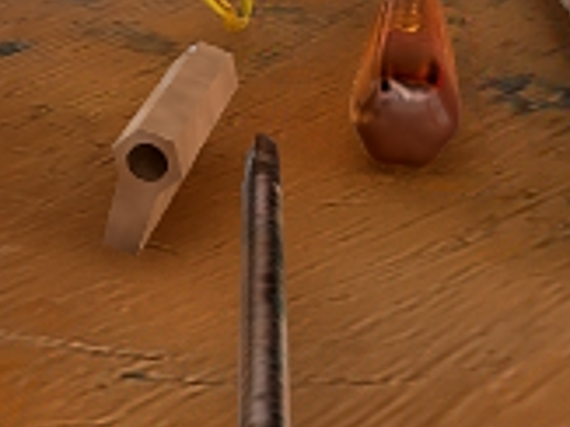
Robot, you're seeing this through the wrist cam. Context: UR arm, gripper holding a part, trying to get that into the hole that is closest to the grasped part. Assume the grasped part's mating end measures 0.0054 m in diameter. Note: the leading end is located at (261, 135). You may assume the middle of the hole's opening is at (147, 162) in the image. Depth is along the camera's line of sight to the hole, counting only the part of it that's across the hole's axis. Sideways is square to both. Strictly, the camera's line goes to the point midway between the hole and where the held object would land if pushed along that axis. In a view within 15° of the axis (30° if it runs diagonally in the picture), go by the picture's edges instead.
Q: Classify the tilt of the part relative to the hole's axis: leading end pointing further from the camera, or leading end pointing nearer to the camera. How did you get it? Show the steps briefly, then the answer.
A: Leading end at (261, 135)
50 mm back along its center line: (264, 313)
If it were straight, that would be at (168, 314)
The difference has a component of 44.2 px nearer to the camera
At about 7.26 px/mm, that's 44.2 / 7.26 = 6.1 mm
Its rear end leans asin(6.1 / 50) = 7° that way, so its leading end points further from the camera
So: further

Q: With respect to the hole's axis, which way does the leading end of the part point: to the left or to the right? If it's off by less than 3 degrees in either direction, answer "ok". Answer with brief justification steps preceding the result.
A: Leading end at (261, 135)
50 mm back along its center line: (264, 313)
If it were straight, that would be at (168, 314)
The difference has a component of 80.4 px to the right
At about 8.75 px/mm, that's 80.4 / 8.75 = 9.2 mm
Its rear end leans asin(9.2 / 50) = 11° that way, so its leading end points to the left
So: left

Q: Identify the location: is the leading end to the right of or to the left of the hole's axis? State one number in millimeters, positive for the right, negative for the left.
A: 12.6

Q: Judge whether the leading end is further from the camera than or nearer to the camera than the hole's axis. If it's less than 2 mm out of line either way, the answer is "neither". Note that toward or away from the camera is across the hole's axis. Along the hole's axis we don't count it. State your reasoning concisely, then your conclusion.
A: Leading end at (261, 135), hole at (147, 162)
Gap along the axis ≈ 0.9 mm
Pushed straight in, it lands at (263, 132)
Its miss has a component of 84.8 px nearer to the camera
Scale that way ≈ 5.85 px/mm
Offset = 84.8 / 5.85 = 14.5 mm
So: nearer
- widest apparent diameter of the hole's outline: 43 px
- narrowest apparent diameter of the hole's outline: 37 px
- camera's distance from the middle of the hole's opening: 21.5 cm
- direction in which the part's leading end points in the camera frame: [0.02, -0.38, 0.92]
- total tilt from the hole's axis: 13 degrees
